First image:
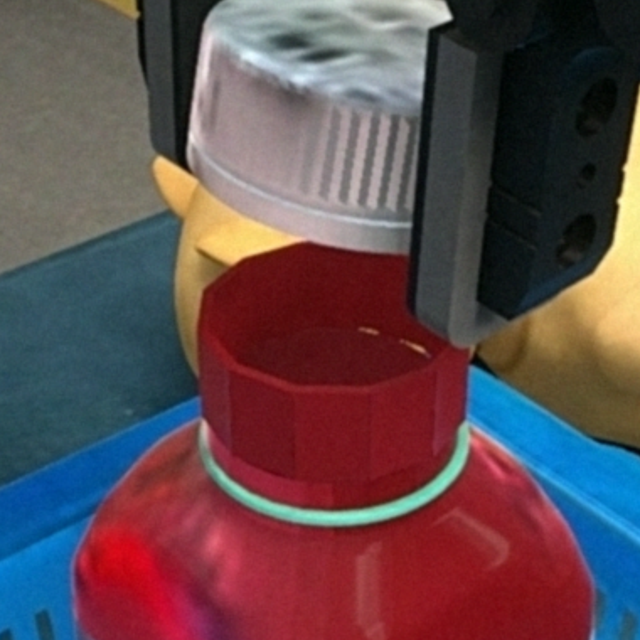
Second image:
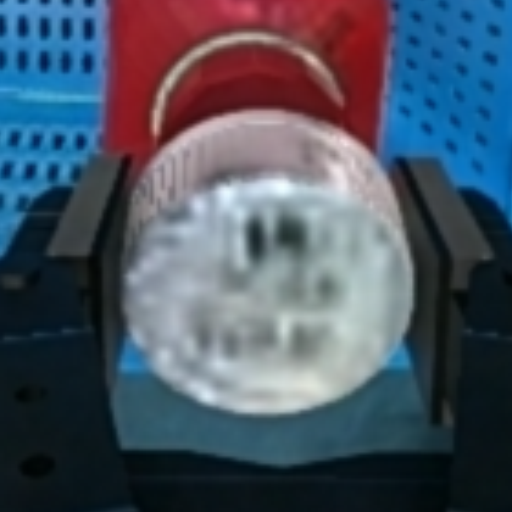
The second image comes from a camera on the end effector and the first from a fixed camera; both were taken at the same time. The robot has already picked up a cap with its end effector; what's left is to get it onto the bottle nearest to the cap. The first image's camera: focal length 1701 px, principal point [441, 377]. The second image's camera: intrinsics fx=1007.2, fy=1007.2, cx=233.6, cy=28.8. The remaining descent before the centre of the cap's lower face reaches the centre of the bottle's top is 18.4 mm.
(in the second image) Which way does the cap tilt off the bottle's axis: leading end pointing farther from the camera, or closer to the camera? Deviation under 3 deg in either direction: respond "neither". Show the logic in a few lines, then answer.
If it were straight, the cap would be seen about 25° from end-on
It's seen about 34° from end-on
Its tail end leans 34 - 25 = 9° farther from the camera, so its leading end points closer to the camera
Answer: Closer
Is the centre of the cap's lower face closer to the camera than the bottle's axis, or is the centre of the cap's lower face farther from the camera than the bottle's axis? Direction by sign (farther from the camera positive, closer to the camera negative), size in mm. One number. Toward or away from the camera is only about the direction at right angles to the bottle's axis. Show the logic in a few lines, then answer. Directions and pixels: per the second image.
The second image: leading end at [263, 232], bottle at [256, 164]
The first image: leading end at [357, 172], bottle at [335, 312]
Let g be the gap along the axis, d the offset away from the second image's camera, and s the offset to the right in the second image
s ≈ -0.6 mm
In the second image it looks 9.9 mm out along the axis: 0.36 g + 0.93 d = 9.9
In the first image it looks 16.5 mm out along the axis: 0.83 g + 0.44 d + 0.34 s = 16.5
Solving: g = 18.2 mm, d = 3.6 mm
Answer: 3.6
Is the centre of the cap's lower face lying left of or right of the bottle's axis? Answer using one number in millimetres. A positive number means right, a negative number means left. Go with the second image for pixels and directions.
-0.6
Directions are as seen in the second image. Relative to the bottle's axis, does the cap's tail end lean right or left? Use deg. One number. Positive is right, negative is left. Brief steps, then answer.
Leading end at [263, 232]
10 mm back along its center line: [265, 273]
If it were straight, that would be at [268, 263]
The difference has a component of 4.5 px left
At about 7.28 px/mm, that's 4.5 / 7.28 = 0.6 mm
Its tail end leans asin(0.6 / 10) = 3° that way, so its leading end points right
Answer: -3
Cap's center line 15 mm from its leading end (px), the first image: [376, 53]
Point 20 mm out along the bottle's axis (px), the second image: [264, 214]
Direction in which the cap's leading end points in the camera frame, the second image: [0.00, -0.38, 0.93]
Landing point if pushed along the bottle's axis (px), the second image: [255, 184]
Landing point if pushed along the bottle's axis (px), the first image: [356, 301]
